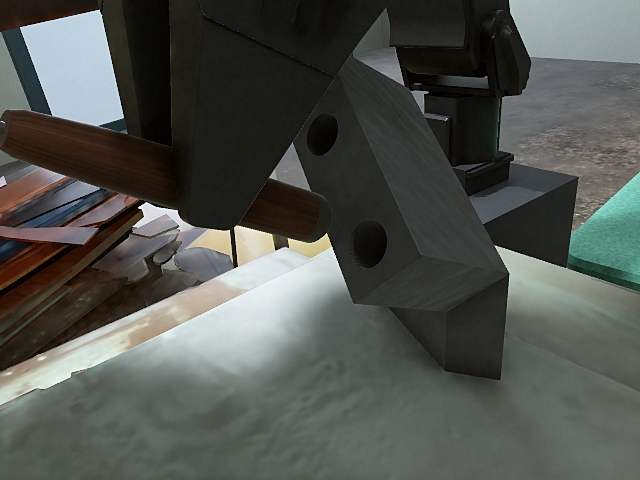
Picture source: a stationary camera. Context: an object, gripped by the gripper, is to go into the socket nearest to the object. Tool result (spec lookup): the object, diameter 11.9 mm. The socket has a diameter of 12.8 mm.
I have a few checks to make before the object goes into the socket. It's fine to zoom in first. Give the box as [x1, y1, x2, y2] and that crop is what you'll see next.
[240, 130, 430, 320]
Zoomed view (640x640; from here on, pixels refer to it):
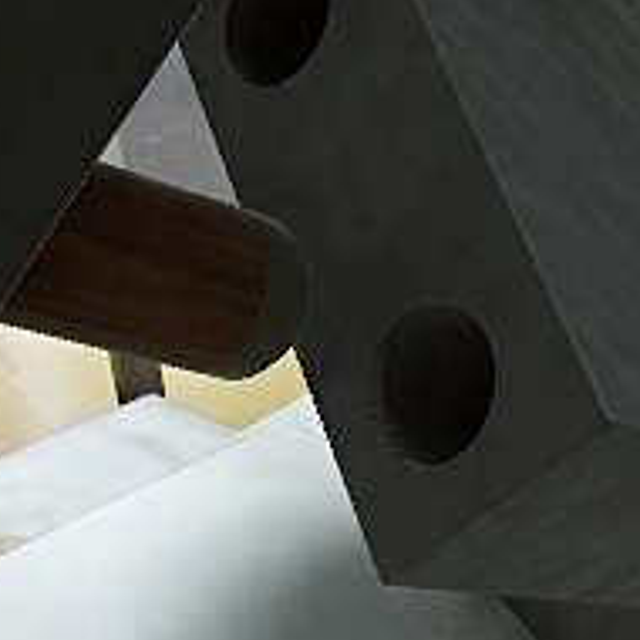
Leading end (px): (262,303)
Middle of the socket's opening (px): (429,384)
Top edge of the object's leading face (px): (281,226)
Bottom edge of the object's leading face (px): (243,379)
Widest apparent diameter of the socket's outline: 165 px
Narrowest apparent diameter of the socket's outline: 126 px
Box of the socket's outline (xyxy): [367, 302, 494, 466]
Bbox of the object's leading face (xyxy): [205, 225, 322, 380]
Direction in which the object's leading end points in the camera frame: [0.67, 0.17, 0.72]
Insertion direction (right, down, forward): [0.70, 0.14, 0.70]
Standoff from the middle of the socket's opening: 16.8 mm
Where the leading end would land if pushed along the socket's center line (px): (413,338)
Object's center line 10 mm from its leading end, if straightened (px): (159,278)

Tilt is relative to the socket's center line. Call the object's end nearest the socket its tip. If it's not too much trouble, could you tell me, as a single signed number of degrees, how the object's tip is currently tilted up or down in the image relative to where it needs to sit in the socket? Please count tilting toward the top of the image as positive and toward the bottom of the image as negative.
-2.1°

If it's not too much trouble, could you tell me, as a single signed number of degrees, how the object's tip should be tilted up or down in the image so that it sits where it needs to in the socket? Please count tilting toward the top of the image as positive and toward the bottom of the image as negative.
+2.1°

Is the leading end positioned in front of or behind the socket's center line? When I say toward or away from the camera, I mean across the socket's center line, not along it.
Behind

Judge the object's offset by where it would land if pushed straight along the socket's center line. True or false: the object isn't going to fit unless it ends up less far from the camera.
True
